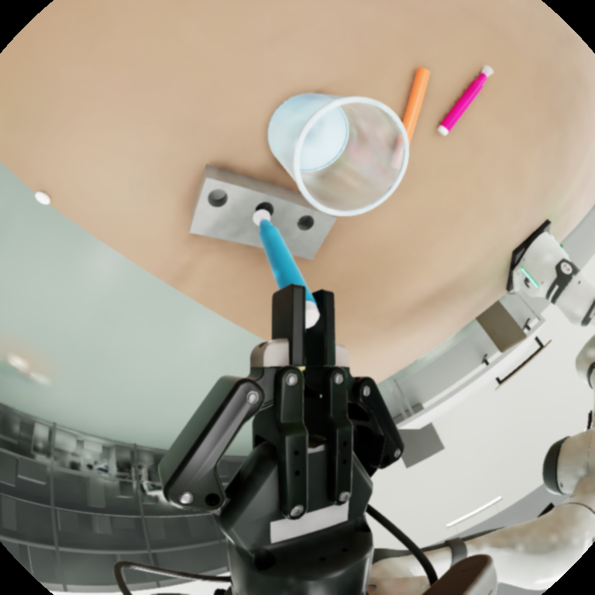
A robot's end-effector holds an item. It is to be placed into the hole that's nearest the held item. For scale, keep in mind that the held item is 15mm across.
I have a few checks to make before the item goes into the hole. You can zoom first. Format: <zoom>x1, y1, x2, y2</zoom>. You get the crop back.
<zoom>220, 180, 320, 280</zoom>
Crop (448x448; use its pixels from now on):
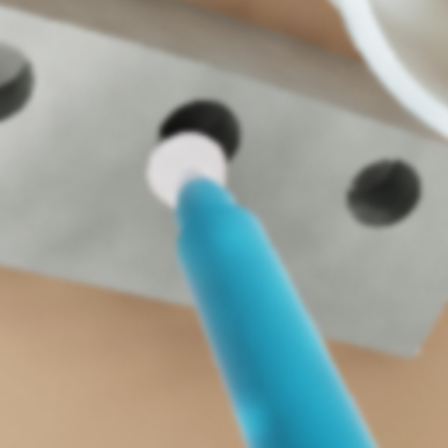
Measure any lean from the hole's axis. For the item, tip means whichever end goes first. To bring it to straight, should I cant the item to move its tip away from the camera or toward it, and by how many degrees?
Tip toward the camera, 5°
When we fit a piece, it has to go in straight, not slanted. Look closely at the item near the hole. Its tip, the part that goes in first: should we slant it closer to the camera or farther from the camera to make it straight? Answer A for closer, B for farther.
A
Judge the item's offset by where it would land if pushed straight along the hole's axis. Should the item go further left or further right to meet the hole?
right
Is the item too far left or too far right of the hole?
left
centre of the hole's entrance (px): (199, 138)
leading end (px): (185, 165)
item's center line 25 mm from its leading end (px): (209, 220)
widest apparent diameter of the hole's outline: 85 px
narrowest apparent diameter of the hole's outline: 73 px
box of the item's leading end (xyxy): [149, 132, 220, 198]
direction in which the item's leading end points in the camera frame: [-0.28, -0.63, 0.72]
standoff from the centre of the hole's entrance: 12.9 mm
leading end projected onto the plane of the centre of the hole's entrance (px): (173, 137)
